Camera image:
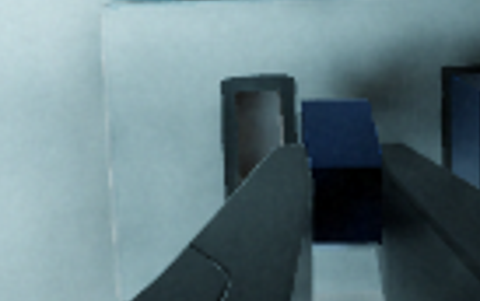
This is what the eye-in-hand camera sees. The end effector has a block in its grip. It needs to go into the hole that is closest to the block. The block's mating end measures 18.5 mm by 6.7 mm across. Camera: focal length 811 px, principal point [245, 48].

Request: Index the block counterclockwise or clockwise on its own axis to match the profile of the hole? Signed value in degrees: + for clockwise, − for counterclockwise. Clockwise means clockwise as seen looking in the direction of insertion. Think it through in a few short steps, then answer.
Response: Across its leading end, its midline runs from [306, 157] to [349, 157]
Matched to the hole, that would run from [306, 158] to [349, 156]
So it's rolled about 2° clockwise
Final answer: -2
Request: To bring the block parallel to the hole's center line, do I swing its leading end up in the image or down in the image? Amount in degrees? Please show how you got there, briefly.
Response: Leading end at [327, 157]
20 mm back along its center line: [342, 192]
If it were straight, that would be at [344, 193]
The difference has a component of 0.3 px up in the image
At about 7.52 px/mm, that's 0.3 / 7.52 = 0.0 mm
Its tail end leans asin(0.0 / 20) = 0° that way
Final answer: 0°
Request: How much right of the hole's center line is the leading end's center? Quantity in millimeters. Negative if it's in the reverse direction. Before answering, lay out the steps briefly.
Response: Leading end at [327, 157], hole at [260, 149]
Gap along the axis ≈ 6.6 mm
Pushed straight in, it lands at [323, 147]
Its miss has a component of 62.9 px right
Scale that way ≈ 6.15 px/mm
Offset = 62.9 / 6.15 = 10.2 mm
Final answer: 10.2
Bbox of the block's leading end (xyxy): [305, 97, 349, 215]
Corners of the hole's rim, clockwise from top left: [235, 91], [281, 89], [286, 207], [240, 209]
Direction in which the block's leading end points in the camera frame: [0.01, -0.10, 1.00]
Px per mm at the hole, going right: 6.2
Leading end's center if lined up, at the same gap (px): [261, 159]
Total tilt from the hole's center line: 1°
